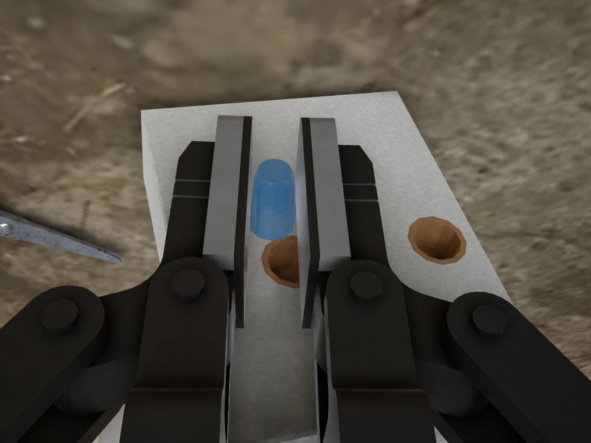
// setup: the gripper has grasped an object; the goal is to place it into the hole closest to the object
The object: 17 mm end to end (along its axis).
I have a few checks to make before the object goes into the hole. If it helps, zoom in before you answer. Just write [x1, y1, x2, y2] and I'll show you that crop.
[150, 160, 350, 360]
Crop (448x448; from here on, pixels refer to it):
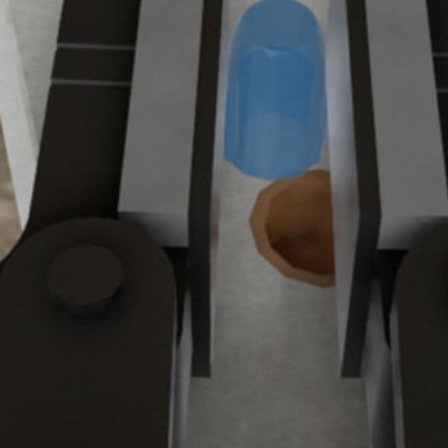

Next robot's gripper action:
Tilt the object's tail end 5° to the right, pivoting on its leading end. Move the object 6.9 mm to the right and 4.3 mm toward the viewer. Then slide it straight in.

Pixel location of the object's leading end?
[272, 141]

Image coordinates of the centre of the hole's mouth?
[321, 226]

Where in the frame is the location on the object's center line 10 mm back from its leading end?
[276, 74]

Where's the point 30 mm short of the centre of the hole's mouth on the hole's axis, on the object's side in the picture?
[369, 32]

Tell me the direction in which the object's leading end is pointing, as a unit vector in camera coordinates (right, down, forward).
[-0.07, 0.66, 0.75]

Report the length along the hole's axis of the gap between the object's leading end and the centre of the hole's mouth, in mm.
6.8 mm

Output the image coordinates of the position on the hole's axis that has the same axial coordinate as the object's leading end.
[331, 188]

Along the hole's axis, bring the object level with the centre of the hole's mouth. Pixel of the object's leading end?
[264, 180]
